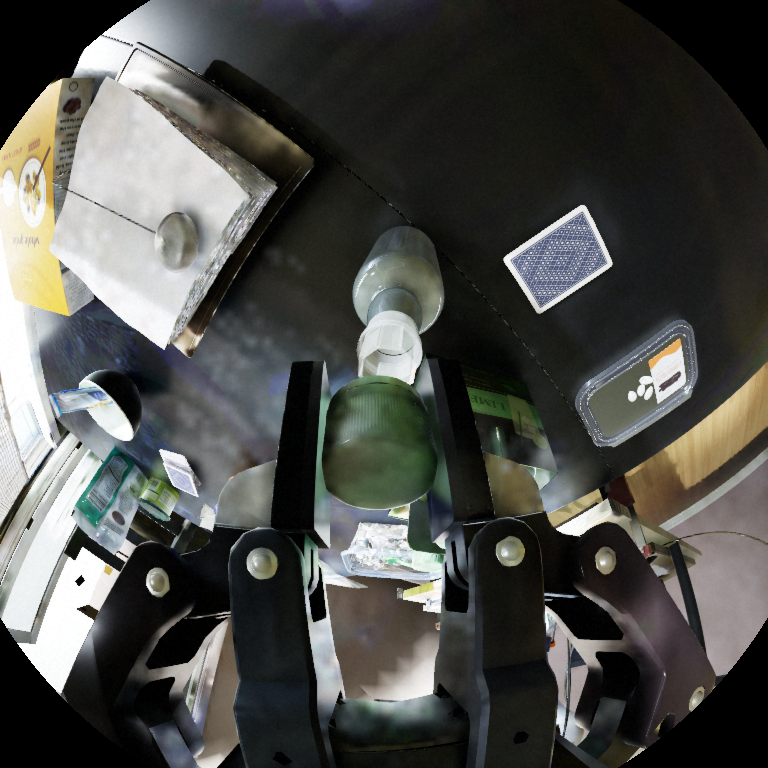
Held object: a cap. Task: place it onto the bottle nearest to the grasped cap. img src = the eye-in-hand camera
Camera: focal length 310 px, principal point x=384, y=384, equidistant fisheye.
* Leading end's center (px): x=376, y=417
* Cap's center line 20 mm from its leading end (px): x=379, y=478
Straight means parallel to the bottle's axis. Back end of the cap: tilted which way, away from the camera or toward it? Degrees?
Toward the camera, 6°
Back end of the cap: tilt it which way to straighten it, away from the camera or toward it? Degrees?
Away from the camera, 6°
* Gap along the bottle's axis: 29.4 mm
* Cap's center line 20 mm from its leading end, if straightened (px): x=366, y=483
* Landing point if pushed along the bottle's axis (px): x=387, y=354
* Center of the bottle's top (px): x=386, y=370
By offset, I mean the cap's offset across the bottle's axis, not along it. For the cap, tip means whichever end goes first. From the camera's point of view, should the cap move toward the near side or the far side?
Toward the far side.
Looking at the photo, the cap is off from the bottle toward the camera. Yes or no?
Yes
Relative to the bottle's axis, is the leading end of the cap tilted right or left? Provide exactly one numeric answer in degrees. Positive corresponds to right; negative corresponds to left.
-8
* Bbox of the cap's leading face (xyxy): [327, 374, 425, 451]
